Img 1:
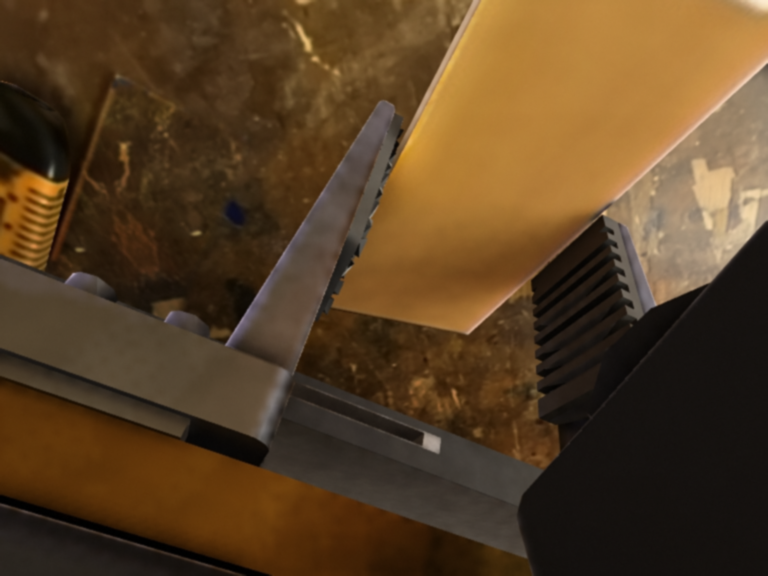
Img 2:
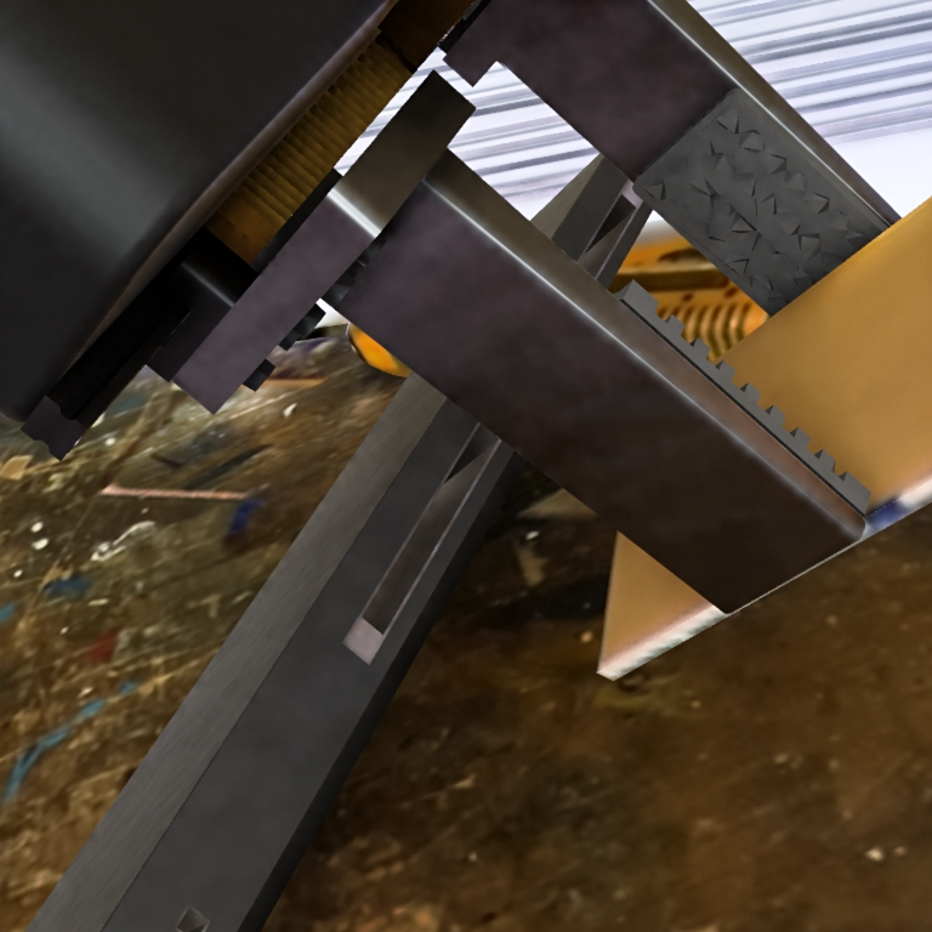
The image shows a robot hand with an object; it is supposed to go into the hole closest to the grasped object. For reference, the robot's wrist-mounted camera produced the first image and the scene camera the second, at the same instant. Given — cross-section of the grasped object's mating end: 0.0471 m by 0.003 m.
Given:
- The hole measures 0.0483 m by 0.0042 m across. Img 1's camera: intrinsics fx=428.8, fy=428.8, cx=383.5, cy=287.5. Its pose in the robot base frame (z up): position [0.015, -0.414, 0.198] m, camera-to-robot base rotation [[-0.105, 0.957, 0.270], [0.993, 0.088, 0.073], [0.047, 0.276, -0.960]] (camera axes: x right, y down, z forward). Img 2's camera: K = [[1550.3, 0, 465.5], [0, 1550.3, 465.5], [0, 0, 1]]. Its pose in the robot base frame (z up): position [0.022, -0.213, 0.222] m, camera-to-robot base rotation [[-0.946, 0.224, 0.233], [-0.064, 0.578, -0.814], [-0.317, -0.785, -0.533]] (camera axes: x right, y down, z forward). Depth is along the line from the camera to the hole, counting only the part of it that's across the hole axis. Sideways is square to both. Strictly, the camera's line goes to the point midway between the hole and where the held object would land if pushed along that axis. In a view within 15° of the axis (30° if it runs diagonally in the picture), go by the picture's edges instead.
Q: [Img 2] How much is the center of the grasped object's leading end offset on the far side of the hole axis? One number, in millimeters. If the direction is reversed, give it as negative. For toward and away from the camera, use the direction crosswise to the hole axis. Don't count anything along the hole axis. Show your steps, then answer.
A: Img 2: leading end at (621, 545), hole at (435, 522)
Img 1: leading end at (398, 318), hole at (352, 411)
Let g be the gap along the axis, d the offset away from img 2's camera, and s the offset downward in img 2
s ≈ 19.9 mm
In img 2 it looks 20.0 mm out along the axis: 0.68 g + 0.73 d - 0.04 s = 20.0
In img 1 it looks -8.3 mm across the axis (right is positive): -0.99 d - 0.1 s = -8.3
Solving: g = 23.7 mm, d = 6.4 mm
Final answer: 6.4
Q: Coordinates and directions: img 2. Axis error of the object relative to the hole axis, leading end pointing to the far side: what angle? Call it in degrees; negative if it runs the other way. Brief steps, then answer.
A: Leading end at (621, 545)
50 mm back along its center line: (859, 387)
If it were straight, that would be at (861, 387)
The difference has a component of 2.2 px to the near side
At about 4.18 px/mm, that's 2.2 / 4.18 = 0.5 mm
Its tail end leans asin(0.5 / 50) = 1° that way, so its leading end points to the far side
Final answer: 1
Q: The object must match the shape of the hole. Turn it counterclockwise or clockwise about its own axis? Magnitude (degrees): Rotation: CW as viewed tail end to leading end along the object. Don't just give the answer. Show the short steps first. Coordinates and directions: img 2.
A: Across its leading end, its midline runs from (613, 541) to (628, 550)
Matched to the hole, that would run from (613, 539) to (628, 552)
So it's rolled about 15° counterclockwise
Final answer: 15° clockwise
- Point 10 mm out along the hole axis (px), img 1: (363, 398)
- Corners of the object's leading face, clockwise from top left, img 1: (321, 298), (465, 327), (467, 335), (321, 307)
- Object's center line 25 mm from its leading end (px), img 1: (439, 266)
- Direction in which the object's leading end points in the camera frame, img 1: [-0.39, 0.57, 0.72]
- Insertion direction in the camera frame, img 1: [-0.39, 0.58, 0.72]
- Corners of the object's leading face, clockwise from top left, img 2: (629, 424), (643, 433), (611, 681), (595, 673)
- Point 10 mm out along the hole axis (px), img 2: (469, 495)
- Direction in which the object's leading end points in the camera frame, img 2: [-0.54, 0.44, 0.71]
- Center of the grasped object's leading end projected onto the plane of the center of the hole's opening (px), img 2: (529, 605)
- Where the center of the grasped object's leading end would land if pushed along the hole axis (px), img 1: (369, 355)
